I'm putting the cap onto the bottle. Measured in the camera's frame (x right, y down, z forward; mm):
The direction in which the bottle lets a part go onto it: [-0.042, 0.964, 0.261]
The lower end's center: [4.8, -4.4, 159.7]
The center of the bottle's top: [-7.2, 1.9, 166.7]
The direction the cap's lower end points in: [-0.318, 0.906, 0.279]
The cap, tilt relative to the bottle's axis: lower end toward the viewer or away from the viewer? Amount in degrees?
2° away
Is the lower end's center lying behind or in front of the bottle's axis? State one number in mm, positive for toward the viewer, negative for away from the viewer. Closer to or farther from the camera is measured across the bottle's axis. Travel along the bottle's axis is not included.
5.0
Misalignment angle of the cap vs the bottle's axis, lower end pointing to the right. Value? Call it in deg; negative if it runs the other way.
-16
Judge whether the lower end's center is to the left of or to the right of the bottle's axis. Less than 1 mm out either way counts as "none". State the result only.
Right
